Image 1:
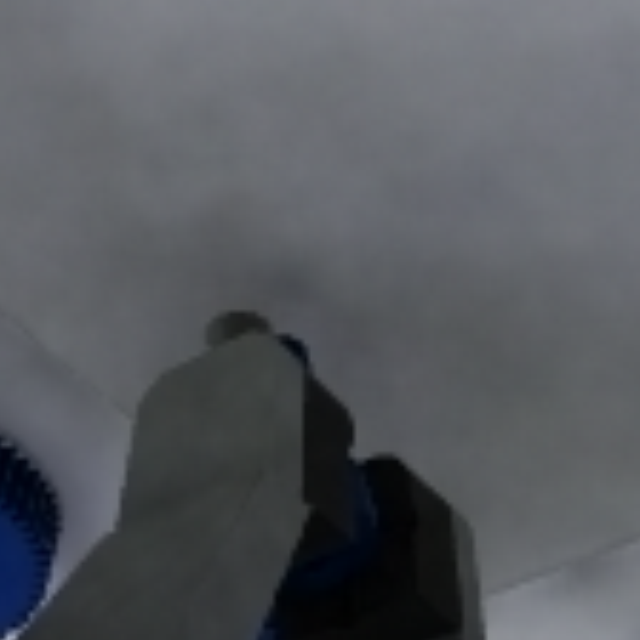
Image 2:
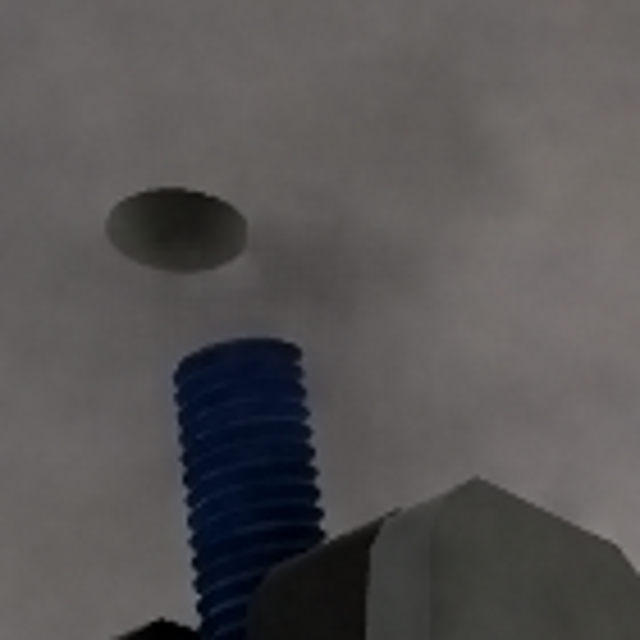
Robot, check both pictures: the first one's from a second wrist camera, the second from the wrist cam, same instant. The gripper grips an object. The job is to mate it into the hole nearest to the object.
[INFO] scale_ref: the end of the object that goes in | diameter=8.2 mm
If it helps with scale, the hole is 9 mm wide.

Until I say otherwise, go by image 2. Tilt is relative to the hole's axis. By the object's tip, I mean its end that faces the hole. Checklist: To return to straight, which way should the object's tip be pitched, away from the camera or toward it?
The tip should be pitched 10° away from the camera.
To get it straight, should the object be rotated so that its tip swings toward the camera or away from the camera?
Away from the camera
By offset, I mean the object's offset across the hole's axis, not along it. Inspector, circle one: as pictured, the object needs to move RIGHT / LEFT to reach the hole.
Left
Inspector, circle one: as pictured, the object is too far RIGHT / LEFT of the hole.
Right
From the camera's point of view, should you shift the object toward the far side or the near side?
The near side
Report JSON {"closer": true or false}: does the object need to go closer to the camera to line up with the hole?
{"closer": true}
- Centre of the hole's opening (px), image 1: (239, 336)
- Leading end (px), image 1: (275, 360)
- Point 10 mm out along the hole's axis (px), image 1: (233, 399)
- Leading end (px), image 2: (237, 360)
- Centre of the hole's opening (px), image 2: (177, 233)
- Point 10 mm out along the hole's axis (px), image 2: (163, 370)
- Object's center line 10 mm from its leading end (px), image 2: (255, 517)
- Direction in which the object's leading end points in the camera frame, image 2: [-0.15, -0.84, 0.52]
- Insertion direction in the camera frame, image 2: [0.02, -0.74, 0.67]
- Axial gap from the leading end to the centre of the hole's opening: 7 mm
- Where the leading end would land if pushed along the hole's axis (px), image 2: (243, 272)
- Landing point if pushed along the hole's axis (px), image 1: (277, 320)
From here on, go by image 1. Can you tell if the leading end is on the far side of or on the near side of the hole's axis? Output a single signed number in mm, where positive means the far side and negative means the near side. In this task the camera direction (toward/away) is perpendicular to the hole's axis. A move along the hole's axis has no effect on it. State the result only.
-3
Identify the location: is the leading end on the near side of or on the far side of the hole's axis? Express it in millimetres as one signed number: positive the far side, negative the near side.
-3
